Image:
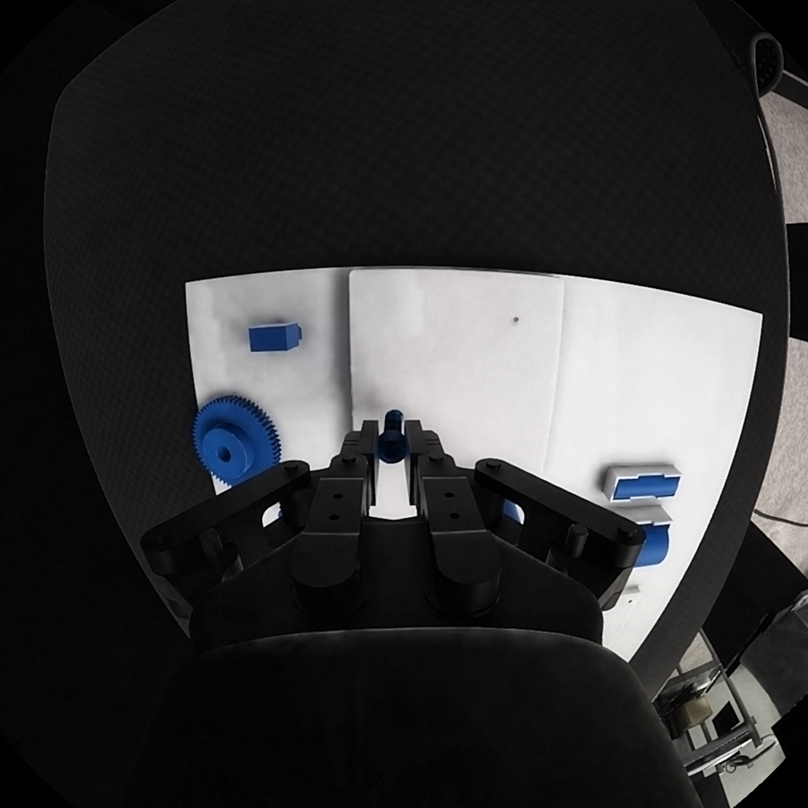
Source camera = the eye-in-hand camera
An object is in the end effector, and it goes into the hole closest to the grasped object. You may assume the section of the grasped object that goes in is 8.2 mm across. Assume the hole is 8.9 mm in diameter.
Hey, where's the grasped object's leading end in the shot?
(393, 416)
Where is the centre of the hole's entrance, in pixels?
(394, 417)
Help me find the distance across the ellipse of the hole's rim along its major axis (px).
17 px
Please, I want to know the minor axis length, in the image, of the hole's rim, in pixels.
16 px
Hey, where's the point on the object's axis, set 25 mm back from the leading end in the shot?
(391, 448)
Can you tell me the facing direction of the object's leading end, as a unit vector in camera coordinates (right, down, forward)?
[0.01, -0.50, 0.86]
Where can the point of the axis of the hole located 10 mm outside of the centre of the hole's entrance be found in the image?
(392, 424)
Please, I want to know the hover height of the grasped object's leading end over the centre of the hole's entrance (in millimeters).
11.0 mm
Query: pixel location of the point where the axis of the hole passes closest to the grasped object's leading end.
(392, 425)
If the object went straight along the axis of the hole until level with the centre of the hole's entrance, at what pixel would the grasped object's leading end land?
(396, 409)
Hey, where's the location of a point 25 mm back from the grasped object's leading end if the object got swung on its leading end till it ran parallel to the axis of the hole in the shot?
(386, 437)
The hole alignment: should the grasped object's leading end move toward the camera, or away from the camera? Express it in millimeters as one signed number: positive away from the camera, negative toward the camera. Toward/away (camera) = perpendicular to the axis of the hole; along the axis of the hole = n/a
4.4
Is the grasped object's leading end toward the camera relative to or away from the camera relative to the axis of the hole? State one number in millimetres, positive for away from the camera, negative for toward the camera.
-4.4
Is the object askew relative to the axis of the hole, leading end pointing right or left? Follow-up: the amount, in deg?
Left, 9°
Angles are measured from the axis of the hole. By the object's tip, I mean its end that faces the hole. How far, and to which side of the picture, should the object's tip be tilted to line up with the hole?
9° to the right
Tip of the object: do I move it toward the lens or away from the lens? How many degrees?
Away from the lens, 10°
